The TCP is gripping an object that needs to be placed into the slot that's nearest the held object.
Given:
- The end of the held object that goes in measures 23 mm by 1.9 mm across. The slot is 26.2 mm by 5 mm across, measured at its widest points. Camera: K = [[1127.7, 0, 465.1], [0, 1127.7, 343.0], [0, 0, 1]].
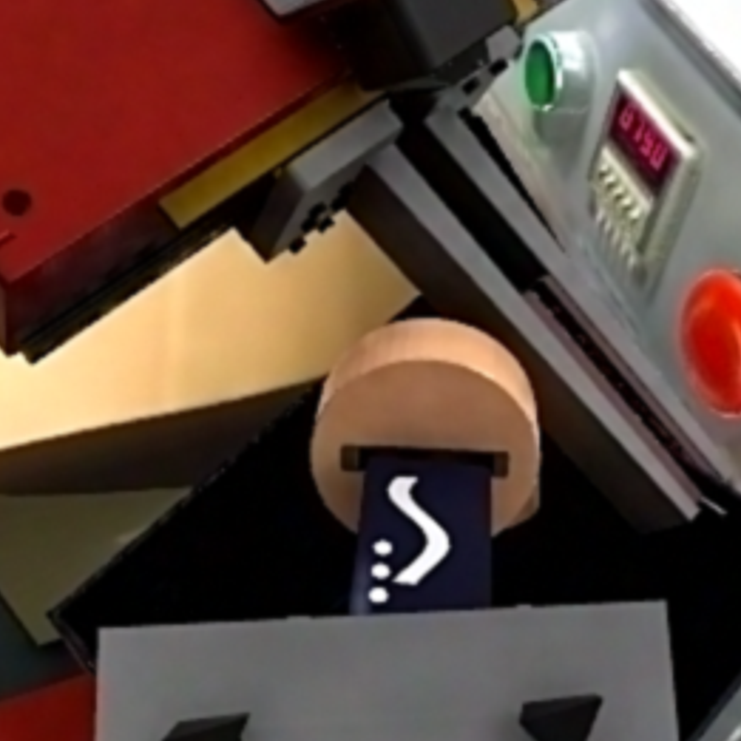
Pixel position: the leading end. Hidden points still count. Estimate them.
(428, 463)
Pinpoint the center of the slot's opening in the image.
(424, 461)
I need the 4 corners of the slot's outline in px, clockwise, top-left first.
(355, 446), (495, 452), (493, 475), (355, 469)
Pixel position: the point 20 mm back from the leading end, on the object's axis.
(424, 546)
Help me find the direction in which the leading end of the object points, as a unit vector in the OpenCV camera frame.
[0.01, -0.62, 0.78]
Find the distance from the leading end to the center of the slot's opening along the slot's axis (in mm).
3.7
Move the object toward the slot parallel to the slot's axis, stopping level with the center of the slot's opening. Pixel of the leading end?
(429, 453)
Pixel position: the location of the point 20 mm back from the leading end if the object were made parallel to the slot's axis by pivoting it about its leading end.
(424, 525)
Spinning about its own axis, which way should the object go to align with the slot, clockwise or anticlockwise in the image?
It should go anticlockwise.
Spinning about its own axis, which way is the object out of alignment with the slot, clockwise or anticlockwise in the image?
It's out clockwise.
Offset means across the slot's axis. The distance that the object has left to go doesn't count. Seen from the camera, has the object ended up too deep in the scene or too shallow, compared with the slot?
Too shallow
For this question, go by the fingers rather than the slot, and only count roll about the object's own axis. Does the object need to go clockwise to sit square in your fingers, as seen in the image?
No
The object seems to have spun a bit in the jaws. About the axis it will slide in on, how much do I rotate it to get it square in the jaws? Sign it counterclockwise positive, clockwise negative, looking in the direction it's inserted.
7°
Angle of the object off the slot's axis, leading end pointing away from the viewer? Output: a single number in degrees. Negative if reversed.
-13
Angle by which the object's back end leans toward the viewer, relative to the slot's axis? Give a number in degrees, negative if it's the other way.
-13
